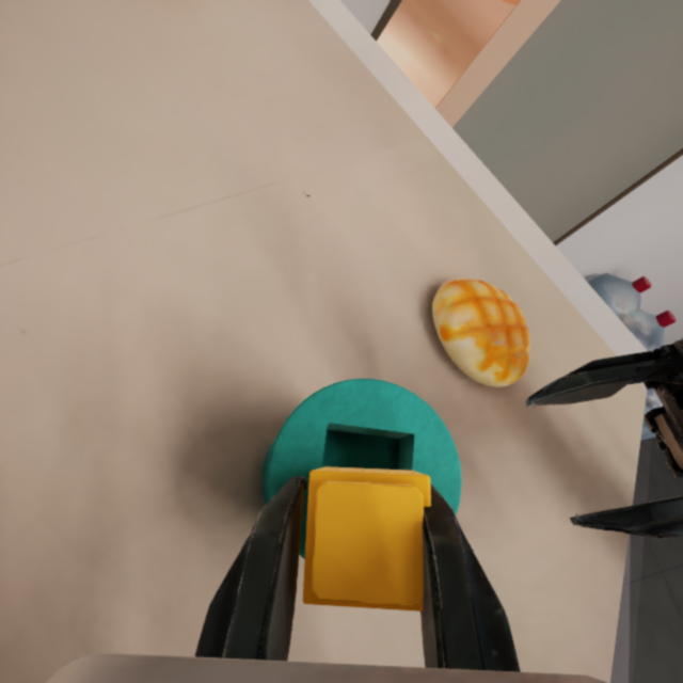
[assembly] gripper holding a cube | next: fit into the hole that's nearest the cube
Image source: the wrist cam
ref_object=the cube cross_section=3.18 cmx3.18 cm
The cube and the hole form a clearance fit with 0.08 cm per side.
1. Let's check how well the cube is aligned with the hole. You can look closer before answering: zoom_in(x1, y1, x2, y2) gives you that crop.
zoom_in(210, 330, 500, 620)
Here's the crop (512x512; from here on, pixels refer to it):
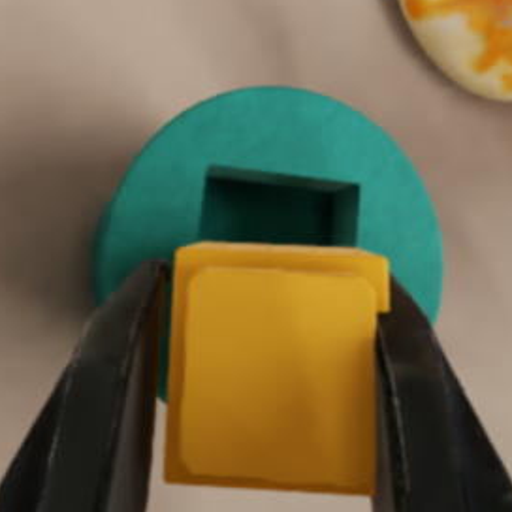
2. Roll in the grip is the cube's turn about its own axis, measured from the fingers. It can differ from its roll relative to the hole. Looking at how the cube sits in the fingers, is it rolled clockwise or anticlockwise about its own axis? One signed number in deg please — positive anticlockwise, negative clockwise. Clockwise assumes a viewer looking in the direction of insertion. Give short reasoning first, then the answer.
Across its leading end, its midline runs from (195, 326) to (361, 335)
Square in the fingers, that would run from (195, 328) to (361, 333)
So it's rolled about 1° clockwise
Answer: -1
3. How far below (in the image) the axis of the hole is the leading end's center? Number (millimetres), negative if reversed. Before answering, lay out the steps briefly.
Leading end at (277, 331), hole at (276, 254)
Gap along the axis ≈ 8.3 mm
Pushed straight in, it lands at (271, 326)
Its miss has a component of 72.2 px toward the bottom of the picture
Scale that way ≈ 5.17 px/mm
Offset = 72.2 / 5.17 = 14.0 mm
Answer: 14.0
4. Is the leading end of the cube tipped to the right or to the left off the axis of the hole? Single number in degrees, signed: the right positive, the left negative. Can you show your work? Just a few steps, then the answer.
Leading end at (277, 331)
30 mm back along its center line: (278, 357)
If it were straight, that would be at (306, 350)
The difference has a component of 27.5 px to the left
At about 6.41 px/mm, that's 27.5 / 6.41 = 4.3 mm
Its rear end leans asin(4.3 / 30) = 8° that way, so its leading end points to the right
Answer: 8
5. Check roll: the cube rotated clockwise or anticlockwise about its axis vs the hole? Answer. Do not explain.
anticlockwise
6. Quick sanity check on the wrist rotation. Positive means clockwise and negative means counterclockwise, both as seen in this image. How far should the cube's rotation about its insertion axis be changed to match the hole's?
5°
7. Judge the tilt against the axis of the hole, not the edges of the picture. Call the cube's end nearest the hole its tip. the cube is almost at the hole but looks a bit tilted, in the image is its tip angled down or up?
its tip is angled up.
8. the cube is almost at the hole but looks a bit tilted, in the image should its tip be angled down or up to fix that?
its tip should be angled down.
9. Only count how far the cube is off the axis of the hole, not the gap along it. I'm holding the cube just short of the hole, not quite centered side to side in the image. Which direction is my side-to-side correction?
Rightward.
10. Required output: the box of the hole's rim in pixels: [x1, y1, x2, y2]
[185, 163, 360, 350]
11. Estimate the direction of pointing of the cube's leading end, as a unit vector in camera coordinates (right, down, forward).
[0.06, 0.25, 0.97]
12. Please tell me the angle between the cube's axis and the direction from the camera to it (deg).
7 deg
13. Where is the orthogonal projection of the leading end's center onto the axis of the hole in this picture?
(282, 254)
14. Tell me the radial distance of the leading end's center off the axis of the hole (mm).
14.0 mm
